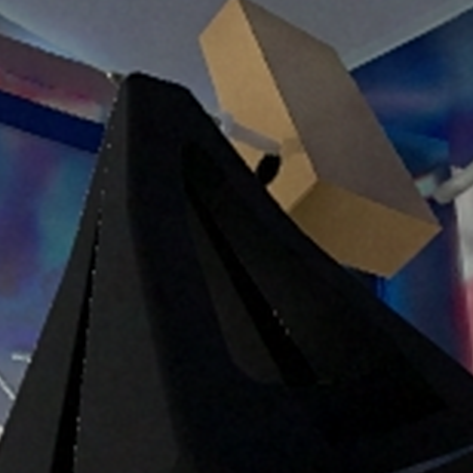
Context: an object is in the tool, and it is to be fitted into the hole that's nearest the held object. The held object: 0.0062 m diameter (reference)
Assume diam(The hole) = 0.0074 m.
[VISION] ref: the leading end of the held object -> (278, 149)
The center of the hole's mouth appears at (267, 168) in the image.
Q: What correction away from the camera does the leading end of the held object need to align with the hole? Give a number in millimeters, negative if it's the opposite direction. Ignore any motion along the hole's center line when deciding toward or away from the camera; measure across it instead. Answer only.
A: 3.4
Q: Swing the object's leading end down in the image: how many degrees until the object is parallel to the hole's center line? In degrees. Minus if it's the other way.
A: 1
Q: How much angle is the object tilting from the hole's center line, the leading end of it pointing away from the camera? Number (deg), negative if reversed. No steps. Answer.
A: 13
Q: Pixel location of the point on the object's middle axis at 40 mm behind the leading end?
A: (136, 86)
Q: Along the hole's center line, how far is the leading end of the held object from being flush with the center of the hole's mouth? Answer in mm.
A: 2.0 mm
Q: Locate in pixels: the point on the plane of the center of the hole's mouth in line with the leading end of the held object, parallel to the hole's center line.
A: (285, 152)
